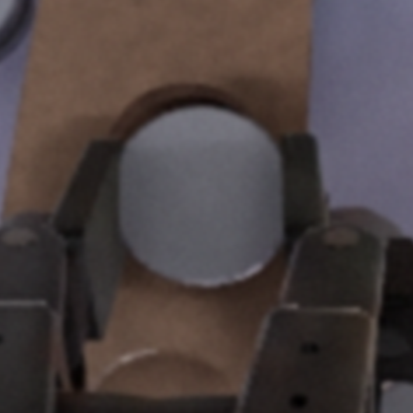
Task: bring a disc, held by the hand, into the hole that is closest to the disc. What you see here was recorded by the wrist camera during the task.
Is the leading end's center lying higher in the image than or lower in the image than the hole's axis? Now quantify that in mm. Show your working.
Leading end at (209, 203), hole at (185, 160)
Gap along the axis ≈ 4.4 mm
Pushed straight in, it lands at (211, 206)
Its miss has a component of 45.7 px toward the bottom of the picture
Scale that way ≈ 4.62 px/mm
Offset = 45.7 / 4.62 = 9.9 mm
So: Lower, 9.9 mm

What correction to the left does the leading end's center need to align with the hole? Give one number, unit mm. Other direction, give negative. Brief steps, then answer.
Leading end at (209, 203), hole at (185, 160)
Gap along the axis ≈ 4.4 mm
Pushed straight in, it lands at (211, 206)
Its miss has a component of 27.8 px to the right
Scale that way ≈ 4.83 px/mm
Offset = 27.8 / 4.83 = 5.8 mm
So: +5.8

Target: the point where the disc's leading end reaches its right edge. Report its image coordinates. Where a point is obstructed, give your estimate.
(293, 205)

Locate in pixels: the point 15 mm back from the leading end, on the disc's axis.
(201, 194)

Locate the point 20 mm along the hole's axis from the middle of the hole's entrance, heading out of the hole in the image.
(173, 135)

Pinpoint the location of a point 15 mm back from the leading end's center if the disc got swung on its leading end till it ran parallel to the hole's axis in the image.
(201, 188)

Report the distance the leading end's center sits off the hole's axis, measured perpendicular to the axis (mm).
11.4 mm
